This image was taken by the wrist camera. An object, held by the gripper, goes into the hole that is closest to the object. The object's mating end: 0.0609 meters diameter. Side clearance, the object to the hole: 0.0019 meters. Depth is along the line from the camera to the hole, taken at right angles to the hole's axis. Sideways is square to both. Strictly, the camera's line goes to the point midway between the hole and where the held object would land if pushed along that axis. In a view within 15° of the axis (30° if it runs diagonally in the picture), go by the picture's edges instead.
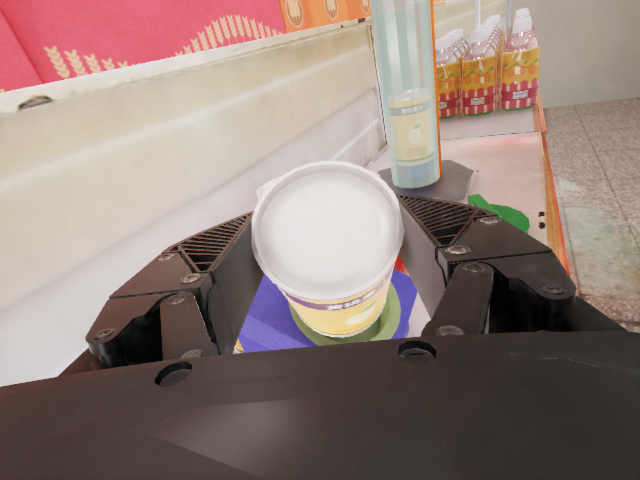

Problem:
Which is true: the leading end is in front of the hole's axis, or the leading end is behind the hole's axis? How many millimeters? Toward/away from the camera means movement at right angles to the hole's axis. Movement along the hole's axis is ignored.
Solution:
7.7 mm in front

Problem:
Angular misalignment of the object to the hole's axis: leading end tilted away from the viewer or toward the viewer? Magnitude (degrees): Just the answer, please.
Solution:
20 degrees away

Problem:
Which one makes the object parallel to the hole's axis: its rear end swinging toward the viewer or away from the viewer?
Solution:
away

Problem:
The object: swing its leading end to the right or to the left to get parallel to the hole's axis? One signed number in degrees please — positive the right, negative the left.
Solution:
-8

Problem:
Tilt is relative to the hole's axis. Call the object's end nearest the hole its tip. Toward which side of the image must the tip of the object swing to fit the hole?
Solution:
Left

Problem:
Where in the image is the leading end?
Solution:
[338, 288]

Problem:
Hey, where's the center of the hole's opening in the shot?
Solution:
[345, 298]

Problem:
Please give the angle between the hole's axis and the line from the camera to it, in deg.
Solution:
33

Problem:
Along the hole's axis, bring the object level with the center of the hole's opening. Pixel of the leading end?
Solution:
[332, 303]

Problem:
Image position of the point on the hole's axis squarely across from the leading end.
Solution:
[352, 283]

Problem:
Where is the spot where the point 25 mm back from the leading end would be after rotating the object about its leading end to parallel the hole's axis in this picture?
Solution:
[347, 266]
